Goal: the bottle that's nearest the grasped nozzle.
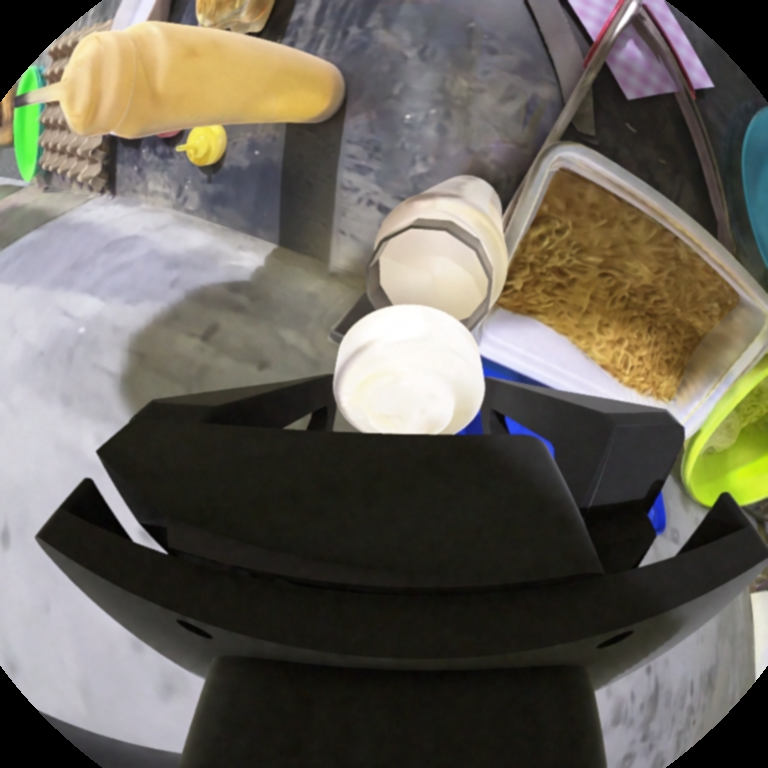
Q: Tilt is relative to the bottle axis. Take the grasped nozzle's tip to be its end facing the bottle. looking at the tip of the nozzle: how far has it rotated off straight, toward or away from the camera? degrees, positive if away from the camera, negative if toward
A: -2°

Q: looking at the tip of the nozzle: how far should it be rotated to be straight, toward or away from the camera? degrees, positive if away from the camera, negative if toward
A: +2°

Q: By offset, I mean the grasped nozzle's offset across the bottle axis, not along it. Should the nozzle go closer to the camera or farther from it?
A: Closer

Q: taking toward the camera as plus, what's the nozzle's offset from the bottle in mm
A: -23 mm

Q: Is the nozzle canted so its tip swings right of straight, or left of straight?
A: Left

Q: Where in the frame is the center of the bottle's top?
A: (426, 288)

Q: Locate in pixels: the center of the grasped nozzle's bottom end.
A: (409, 366)

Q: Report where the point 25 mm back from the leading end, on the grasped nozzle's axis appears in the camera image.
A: (409, 420)

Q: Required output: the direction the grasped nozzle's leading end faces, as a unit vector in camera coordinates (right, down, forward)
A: [0.05, -0.73, 0.68]

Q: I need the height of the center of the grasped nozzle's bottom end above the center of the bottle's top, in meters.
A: 0.019 m

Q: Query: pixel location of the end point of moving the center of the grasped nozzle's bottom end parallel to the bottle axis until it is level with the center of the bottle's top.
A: (420, 340)

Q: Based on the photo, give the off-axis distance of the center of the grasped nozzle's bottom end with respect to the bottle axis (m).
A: 0.024 m
